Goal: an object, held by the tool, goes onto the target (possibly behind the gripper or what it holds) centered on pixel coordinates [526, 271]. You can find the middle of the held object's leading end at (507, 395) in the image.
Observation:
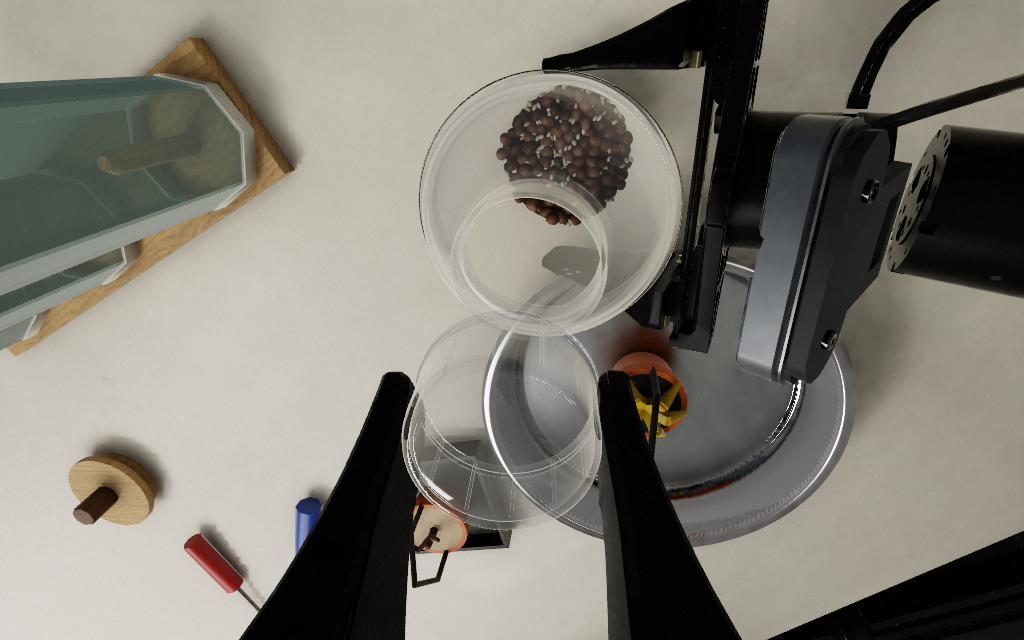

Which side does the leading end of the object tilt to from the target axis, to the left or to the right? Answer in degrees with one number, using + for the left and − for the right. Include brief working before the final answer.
Leading end at (507, 395)
20 mm back along its center line: (501, 440)
If it were straight, that would be at (493, 446)
The difference has a component of 6.1 px to the right
At about 4.53 px/mm, that's 6.1 / 4.53 = 1.3 mm
Its tail end leans asin(1.3 / 20) = 4° that way, so its leading end points to the left
So: +4

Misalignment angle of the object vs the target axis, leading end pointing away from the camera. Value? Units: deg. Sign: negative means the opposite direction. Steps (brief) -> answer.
If it were straight, the object would be seen about 36° from end-on
It's seen about 30° from end-on
Its tail end leans 36 - 30 = 6° nearer to the camera, so its leading end points further from the camera
So: +6

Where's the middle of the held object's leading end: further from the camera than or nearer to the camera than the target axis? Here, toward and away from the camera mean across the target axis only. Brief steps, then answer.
Leading end at (507, 395), target at (526, 271)
Gap along the axis ≈ 15.7 mm
Pushed straight on, it lands at (516, 363)
Its miss has a component of 91.0 px further from the camera
Scale that way ≈ 3.3 px/mm
Offset = 91.0 / 3.3 = 27.6 mm
So: further

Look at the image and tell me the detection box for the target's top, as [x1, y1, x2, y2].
[449, 192, 607, 341]

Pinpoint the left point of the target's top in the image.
(450, 249)

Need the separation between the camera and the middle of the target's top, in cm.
13.8 cm

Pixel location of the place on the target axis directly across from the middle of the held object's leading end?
(518, 296)
